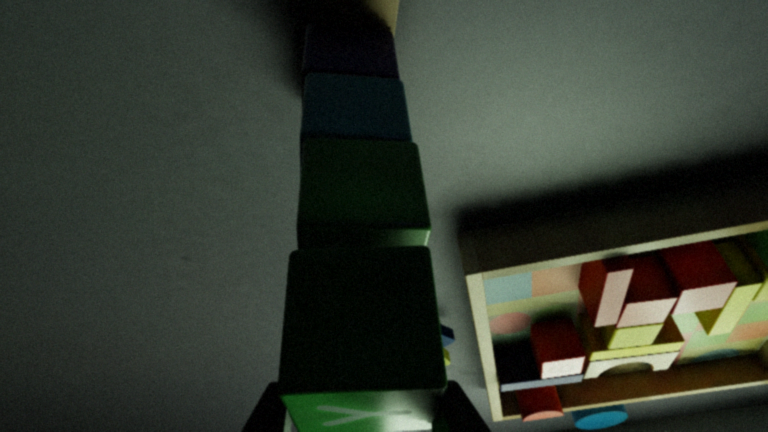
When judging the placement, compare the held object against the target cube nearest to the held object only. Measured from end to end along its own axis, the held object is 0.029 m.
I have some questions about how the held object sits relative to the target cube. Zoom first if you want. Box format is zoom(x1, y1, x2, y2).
zoom(240, 152, 520, 432)
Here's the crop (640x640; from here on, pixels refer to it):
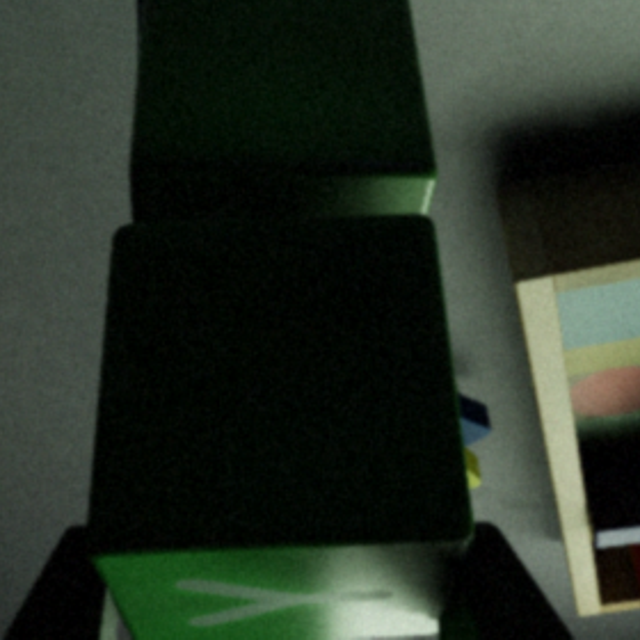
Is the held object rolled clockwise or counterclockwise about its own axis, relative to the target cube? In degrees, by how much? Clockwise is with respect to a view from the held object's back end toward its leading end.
Counterclockwise, 5.2 degrees
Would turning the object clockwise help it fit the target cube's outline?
Yes.
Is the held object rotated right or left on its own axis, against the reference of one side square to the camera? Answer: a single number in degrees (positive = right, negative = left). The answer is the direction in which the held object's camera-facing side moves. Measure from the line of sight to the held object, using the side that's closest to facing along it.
-1.0
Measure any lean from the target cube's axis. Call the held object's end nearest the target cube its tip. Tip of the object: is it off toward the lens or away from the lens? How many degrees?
Toward the lens, 4.4°
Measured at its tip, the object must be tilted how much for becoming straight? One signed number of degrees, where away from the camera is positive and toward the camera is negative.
+4.4°
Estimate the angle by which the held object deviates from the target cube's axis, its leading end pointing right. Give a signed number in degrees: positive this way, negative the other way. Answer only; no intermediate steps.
0.5
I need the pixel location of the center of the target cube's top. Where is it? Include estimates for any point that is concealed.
(278, 262)
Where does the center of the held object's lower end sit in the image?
(278, 295)
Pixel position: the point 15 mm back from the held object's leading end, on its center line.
(282, 438)
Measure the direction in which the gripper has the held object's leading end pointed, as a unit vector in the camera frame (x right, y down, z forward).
[-0.05, -0.79, 0.61]
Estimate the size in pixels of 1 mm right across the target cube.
9.8
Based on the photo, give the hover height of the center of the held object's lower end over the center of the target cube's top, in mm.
3.9 mm
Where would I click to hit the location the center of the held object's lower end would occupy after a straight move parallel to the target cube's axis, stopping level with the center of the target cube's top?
(277, 264)
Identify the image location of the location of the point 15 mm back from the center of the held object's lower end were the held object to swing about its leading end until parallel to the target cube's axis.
(283, 432)
